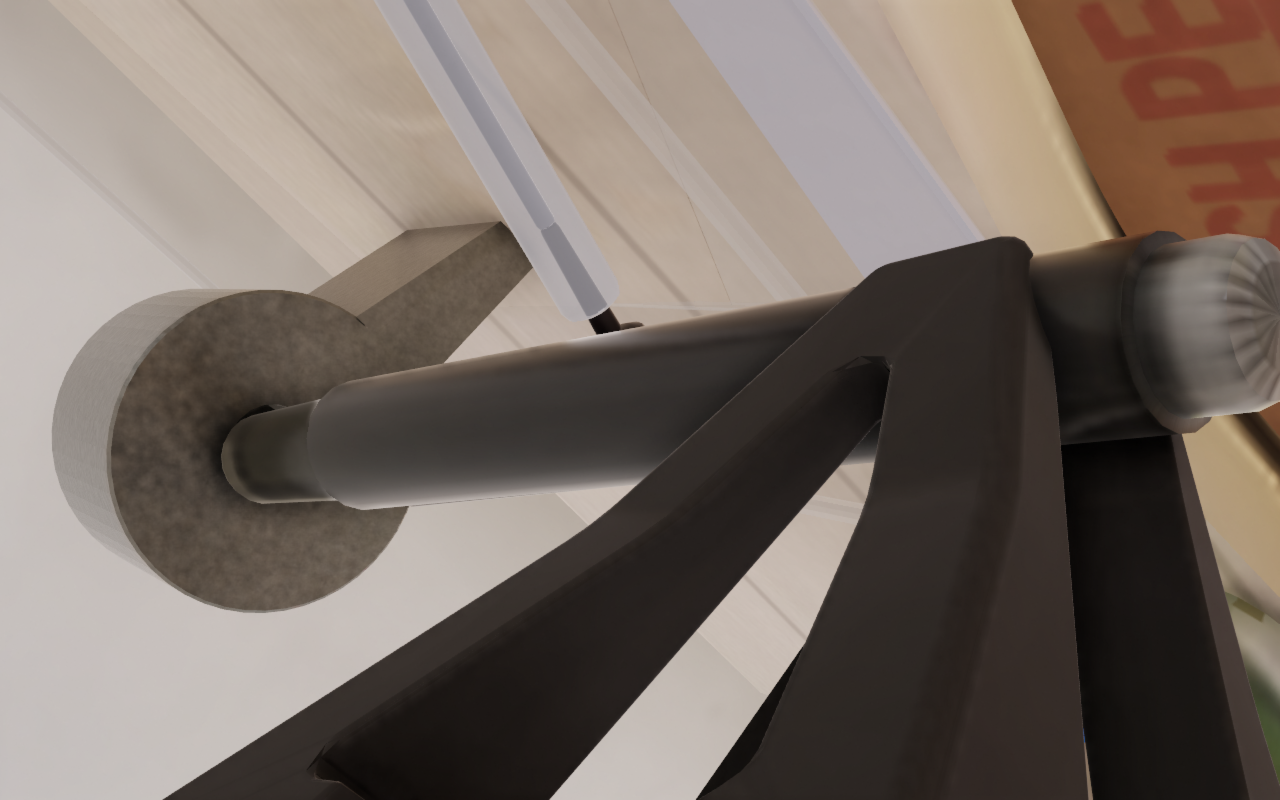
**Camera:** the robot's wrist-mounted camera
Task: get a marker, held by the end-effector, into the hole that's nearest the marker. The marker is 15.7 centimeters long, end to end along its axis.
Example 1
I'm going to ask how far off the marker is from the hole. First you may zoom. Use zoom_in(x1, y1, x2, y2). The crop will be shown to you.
zoom_in(110, 290, 450, 630)
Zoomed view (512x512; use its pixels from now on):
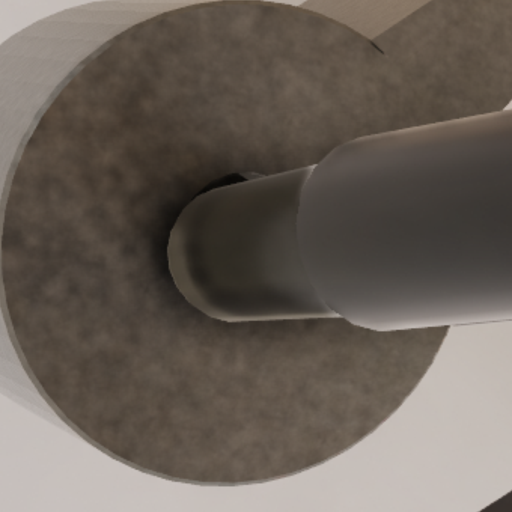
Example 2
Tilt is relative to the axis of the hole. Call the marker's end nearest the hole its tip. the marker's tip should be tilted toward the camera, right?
no
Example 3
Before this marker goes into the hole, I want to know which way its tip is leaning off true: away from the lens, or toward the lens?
Toward the lens
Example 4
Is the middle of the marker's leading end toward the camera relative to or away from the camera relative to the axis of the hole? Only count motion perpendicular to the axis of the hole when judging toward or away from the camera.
Toward
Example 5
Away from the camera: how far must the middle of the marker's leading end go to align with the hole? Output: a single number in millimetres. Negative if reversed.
3.0
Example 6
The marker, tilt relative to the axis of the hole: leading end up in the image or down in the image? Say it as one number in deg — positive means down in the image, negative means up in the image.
10
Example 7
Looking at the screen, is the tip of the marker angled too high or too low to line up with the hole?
Too low
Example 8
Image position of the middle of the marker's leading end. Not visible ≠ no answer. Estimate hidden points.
(217, 257)
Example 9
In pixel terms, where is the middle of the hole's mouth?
(247, 244)
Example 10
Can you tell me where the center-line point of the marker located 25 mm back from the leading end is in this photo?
(343, 239)
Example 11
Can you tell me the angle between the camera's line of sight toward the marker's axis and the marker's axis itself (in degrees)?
26
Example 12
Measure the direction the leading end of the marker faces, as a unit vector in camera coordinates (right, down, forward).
[-0.64, 0.09, 0.77]
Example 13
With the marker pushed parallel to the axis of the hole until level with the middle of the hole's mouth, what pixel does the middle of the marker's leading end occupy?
(212, 255)
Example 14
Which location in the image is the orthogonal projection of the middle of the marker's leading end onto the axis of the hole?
(252, 246)
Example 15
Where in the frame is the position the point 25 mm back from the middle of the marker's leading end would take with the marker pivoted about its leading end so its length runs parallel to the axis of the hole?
(313, 285)
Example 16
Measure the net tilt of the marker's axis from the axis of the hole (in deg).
11
